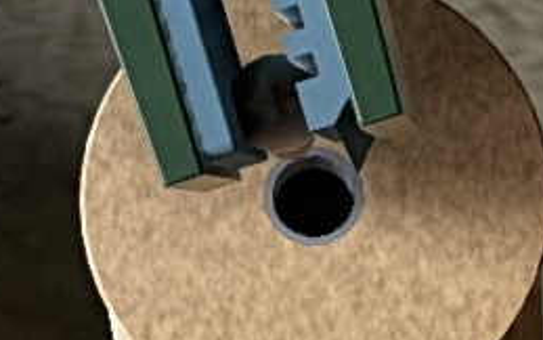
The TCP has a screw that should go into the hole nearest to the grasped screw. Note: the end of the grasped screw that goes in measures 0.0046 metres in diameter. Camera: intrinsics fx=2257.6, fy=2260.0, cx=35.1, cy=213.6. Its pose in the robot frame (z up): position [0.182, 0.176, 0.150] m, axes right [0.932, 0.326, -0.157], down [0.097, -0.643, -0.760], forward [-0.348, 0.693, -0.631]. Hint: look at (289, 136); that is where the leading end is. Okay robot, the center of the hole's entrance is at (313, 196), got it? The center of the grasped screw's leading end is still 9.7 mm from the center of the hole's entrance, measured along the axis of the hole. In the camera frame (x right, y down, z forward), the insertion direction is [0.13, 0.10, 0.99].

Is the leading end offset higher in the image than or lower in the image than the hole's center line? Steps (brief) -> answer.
Leading end at (289, 136), hole at (313, 196)
Gap along the axis ≈ 9.7 mm
Pushed straight in, it lands at (291, 150)
Its miss has a component of 46.1 px toward the top of the picture
Scale that way ≈ 10.6 px/mm
Offset = 46.1 / 10.6 = 4.3 mm
Answer: Higher
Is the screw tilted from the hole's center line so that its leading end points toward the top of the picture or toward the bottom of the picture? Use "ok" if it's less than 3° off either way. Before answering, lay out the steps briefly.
Leading end at (289, 136)
10 mm back along its center line: (280, 112)
If it were straight, that would be at (287, 120)
The difference has a component of 7.9 px toward the top of the picture
At about 11.62 px/mm, that's 7.9 / 11.62 = 0.7 mm
Its tail end leans asin(0.7 / 10) = 4° that way, so its leading end points toward the bottom of the picture
Answer: Down
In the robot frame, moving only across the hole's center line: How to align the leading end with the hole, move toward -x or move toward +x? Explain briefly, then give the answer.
Move to the right ≈ 2.0 mm, along [0.97, 0.24, -0.06]
Move toward the bottom of the picture ≈ 4.3 mm, along [0.13, -0.71, -0.69]
x: 2.0 × 0.97 + 4.3 × 0.13 = 2.5 mm
Answer: +x
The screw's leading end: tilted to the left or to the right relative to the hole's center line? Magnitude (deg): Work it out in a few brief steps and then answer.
Leading end at (289, 136)
10 mm back along its center line: (280, 112)
If it were straight, that would be at (287, 120)
The difference has a component of 6.3 px to the left
At about 11.79 px/mm, that's 6.3 / 11.79 = 0.5 mm
Its tail end leans asin(0.5 / 10) = 3° that way, so its leading end points to the right
Answer: Right, 3°
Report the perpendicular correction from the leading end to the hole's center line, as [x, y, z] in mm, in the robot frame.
[2.5, -2.6, -3.1]
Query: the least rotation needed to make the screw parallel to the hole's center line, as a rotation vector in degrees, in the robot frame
[3, 3, 2]
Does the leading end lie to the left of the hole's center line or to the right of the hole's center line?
Left
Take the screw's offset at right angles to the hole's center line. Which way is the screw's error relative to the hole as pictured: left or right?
Left
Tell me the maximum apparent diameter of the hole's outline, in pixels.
83 px
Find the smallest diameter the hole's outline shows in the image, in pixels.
80 px
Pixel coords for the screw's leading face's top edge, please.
(289, 110)
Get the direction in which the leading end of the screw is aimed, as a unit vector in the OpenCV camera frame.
[0.18, 0.17, 0.97]
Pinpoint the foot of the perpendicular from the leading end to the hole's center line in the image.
(312, 184)
